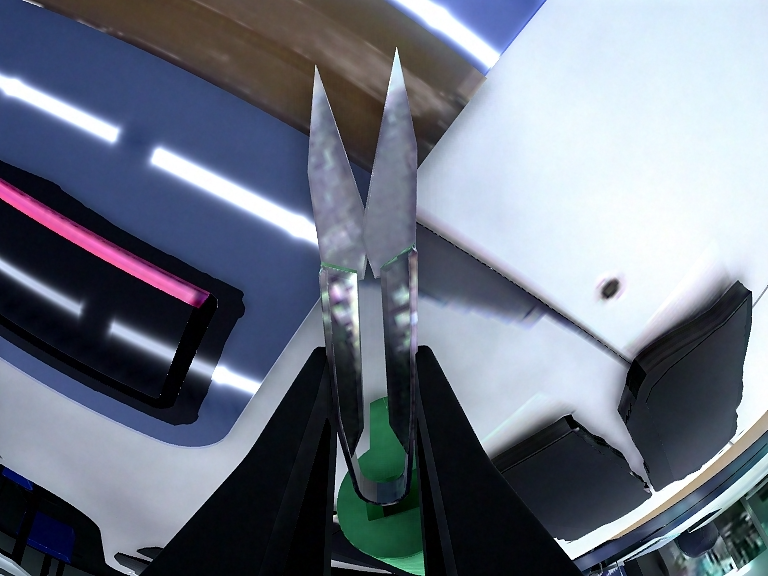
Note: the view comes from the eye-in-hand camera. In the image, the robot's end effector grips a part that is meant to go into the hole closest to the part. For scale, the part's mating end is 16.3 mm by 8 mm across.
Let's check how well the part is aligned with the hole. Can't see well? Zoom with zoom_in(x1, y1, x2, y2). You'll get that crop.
zoom_in(190, 296, 470, 576)
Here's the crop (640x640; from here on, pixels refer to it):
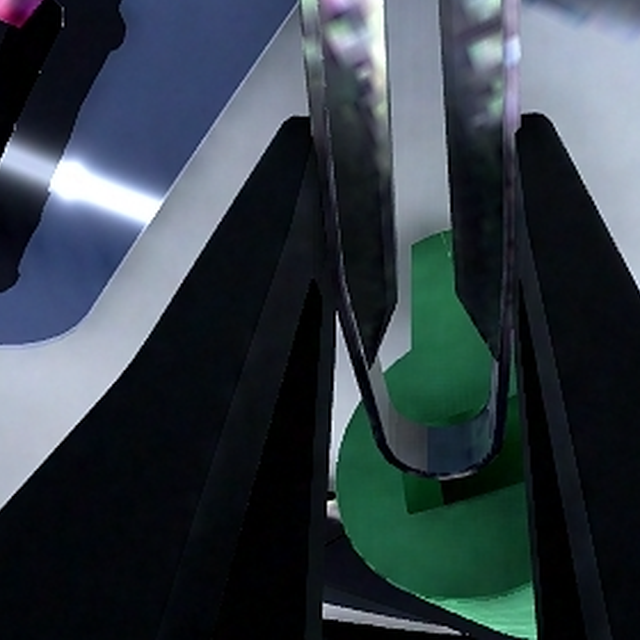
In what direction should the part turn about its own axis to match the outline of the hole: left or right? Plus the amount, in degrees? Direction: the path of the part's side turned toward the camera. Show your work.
Across its leading end, its midline runs from [409, 457] to [475, 455]
Matched to the hole, that would run from [409, 459] to [475, 453]
So it's rolled about 5° left
So: Right, 5 degrees
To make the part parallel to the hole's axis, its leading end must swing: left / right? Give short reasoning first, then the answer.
Leading end at [442, 456]
50 mm back along its center line: [423, 132]
If it were straight, that would be at [216, 250]
The difference has a component of 174.2 px right
At about 9.94 px/mm, that's 174.2 / 9.94 = 17.5 mm
Its tail end leans asin(17.5 / 50) = 20° that way, so its leading end points left
So: Right
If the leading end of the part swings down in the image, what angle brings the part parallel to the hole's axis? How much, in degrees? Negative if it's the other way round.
-15
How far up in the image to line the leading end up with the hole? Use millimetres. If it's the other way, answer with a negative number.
5.0
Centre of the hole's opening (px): [472, 452]
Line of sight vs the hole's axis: 30 degrees
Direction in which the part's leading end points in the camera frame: [0.03, 0.93, 0.37]
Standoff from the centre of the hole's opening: 11.6 mm
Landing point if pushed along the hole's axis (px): [475, 483]
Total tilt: 26 degrees
